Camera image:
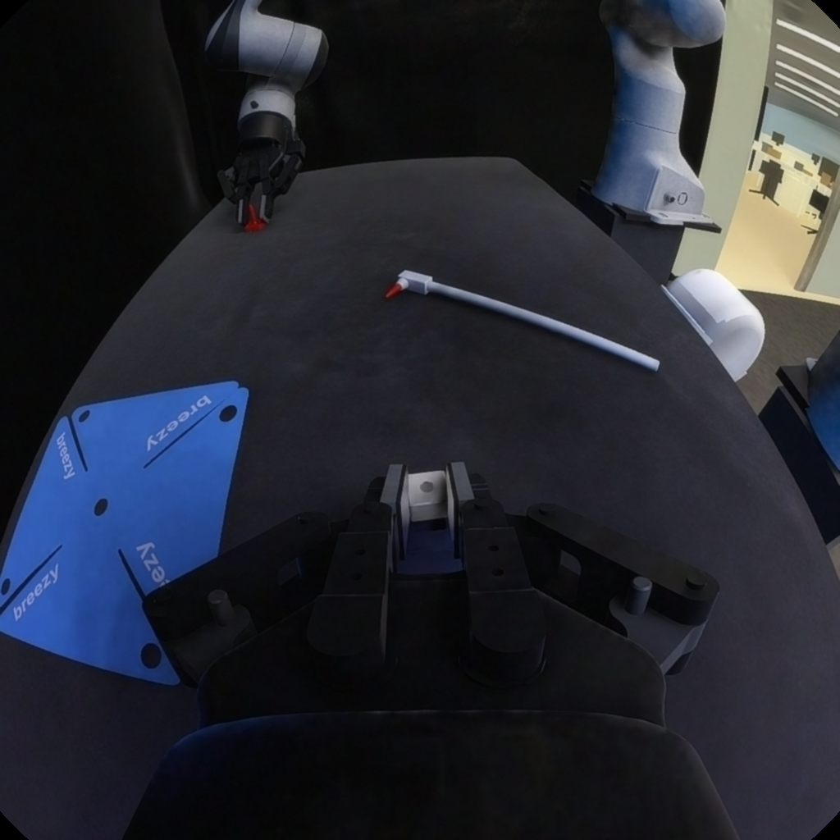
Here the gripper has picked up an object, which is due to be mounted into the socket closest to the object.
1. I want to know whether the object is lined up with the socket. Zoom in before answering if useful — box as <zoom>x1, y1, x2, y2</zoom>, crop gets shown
<zoom>380, 450, 480, 550</zoom>
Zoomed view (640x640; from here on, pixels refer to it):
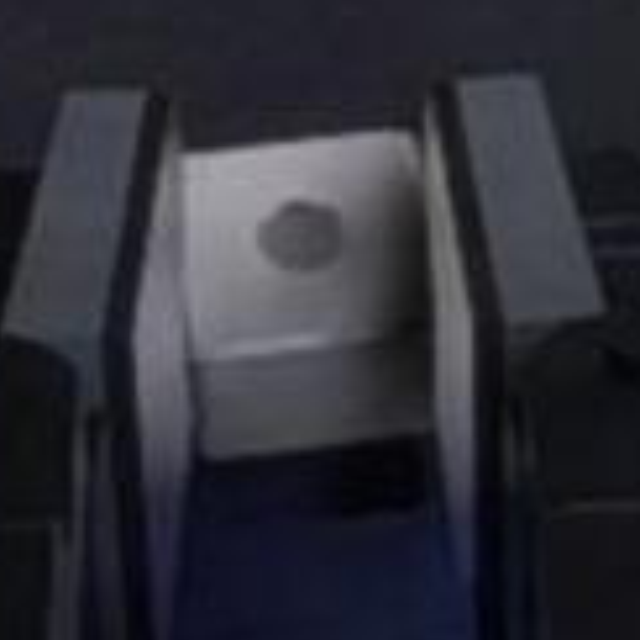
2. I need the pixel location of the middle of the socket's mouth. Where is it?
[290, 401]
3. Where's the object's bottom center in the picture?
[309, 347]
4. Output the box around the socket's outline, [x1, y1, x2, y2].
[158, 280, 429, 526]
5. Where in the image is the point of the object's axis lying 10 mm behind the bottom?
[303, 255]
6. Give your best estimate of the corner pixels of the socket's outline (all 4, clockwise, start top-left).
[158, 294], [411, 280], [429, 511], [163, 526]
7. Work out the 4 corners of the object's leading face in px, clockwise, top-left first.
[174, 266], [413, 235], [452, 432], [198, 466]
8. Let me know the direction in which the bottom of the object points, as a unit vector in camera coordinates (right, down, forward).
[0.06, 0.75, 0.66]
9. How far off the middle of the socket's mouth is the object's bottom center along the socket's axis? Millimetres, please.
2.4 mm
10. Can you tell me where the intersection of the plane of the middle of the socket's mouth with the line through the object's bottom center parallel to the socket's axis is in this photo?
[310, 364]
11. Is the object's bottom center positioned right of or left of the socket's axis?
right
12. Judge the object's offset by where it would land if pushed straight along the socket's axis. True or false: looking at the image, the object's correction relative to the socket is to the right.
False
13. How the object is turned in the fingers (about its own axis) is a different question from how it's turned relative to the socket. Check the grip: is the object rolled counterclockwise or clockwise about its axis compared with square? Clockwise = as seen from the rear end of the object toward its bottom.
counterclockwise
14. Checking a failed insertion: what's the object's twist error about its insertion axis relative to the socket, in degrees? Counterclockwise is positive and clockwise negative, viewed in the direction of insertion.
5°
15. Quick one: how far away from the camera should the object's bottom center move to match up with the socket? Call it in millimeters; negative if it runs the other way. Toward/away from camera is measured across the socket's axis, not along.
-2.7
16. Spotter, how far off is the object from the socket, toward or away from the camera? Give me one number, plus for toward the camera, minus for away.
-2.7 mm
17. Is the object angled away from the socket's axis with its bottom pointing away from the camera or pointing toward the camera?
toward
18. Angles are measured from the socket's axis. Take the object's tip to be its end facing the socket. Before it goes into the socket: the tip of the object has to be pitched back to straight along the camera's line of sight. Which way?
Away from the lens
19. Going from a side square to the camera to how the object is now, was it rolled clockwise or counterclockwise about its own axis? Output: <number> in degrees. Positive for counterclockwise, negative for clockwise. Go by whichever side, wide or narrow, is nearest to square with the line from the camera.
4
